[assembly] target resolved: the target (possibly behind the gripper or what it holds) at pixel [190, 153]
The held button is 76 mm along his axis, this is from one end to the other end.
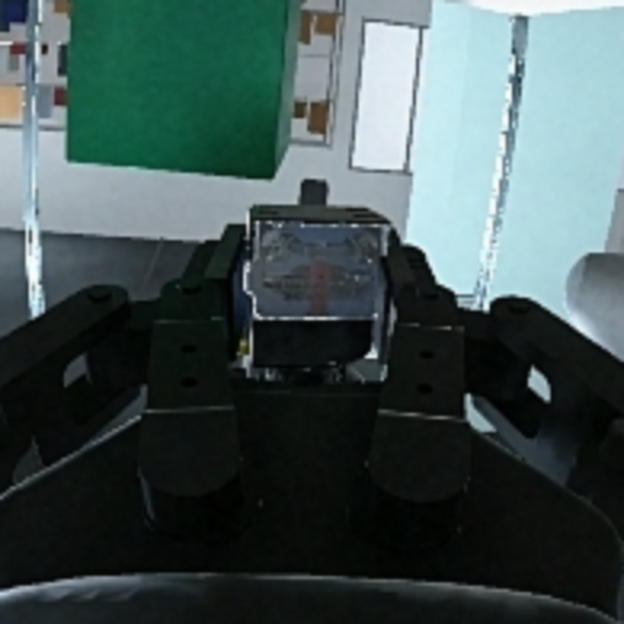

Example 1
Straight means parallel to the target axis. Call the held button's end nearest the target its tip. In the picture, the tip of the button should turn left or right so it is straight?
right
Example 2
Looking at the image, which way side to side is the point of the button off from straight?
Left
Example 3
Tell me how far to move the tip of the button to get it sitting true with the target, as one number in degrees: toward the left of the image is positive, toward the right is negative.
-2°
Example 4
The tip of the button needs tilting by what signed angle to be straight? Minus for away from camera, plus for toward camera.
+7°
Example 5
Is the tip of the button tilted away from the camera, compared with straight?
Yes
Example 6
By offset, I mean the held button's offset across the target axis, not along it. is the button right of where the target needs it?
yes
